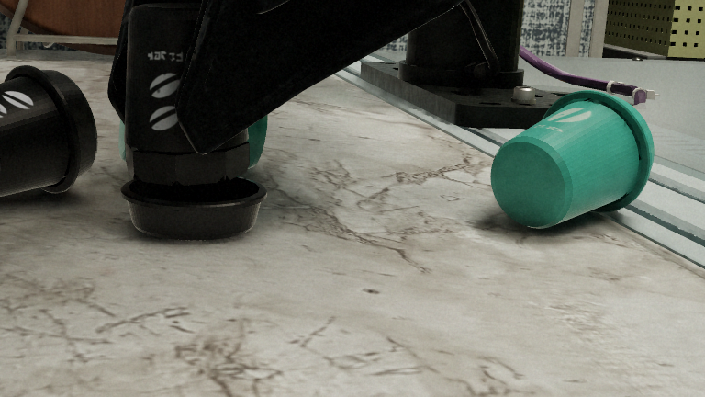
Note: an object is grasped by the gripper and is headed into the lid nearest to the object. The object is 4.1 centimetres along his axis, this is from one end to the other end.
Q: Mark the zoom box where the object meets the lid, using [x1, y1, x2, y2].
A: [0, 0, 290, 290]
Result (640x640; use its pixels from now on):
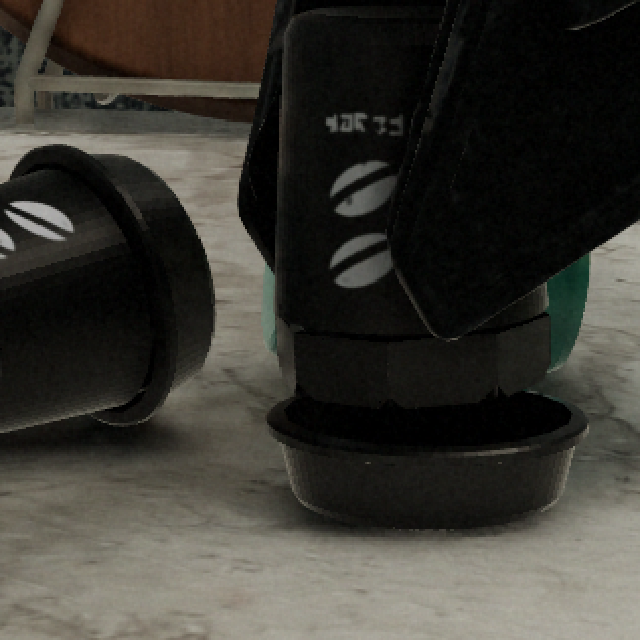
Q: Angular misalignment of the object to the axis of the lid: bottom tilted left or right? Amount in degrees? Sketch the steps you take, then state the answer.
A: Bottom at (414,375)
30 mm back along its center line: (405,112)
If it were straight, that would be at (417,112)
The difference has a component of 12.0 px left
At about 9.15 px/mm, that's 12.0 / 9.15 = 1.3 mm
Its back end leans asin(1.3 / 30) = 2° that way, so its bottom points right
Final answer: 2° right
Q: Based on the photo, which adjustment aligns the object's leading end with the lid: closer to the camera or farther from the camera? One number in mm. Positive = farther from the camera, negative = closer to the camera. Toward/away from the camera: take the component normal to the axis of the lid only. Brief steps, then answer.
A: Bottom at (414,375), lid at (429,412)
Gap along the axis ≈ 3.9 mm
Pushed straight in, it lands at (414,408)
Its miss has a component of 4.3 px farther from the camera
Scale that way ≈ 1.97 px/mm
Offset = 4.3 / 1.97 = 2.2 mm
Final answer: -2.2
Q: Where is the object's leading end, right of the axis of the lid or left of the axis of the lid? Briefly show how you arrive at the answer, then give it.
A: Bottom at (414,375), lid at (429,412)
Gap along the axis ≈ 3.9 mm
Pushed straight in, it lands at (414,408)
Its miss has a component of 15.9 px left
Scale that way ≈ 8.83 px/mm
Offset = 15.9 / 8.83 = 1.8 mm
Final answer: left
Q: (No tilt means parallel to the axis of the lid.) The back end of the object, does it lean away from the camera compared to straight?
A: No
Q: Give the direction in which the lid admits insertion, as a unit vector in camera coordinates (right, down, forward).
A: [-0.05, 0.97, 0.23]
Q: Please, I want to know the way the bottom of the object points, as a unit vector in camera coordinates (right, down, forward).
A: [-0.01, 0.96, 0.27]
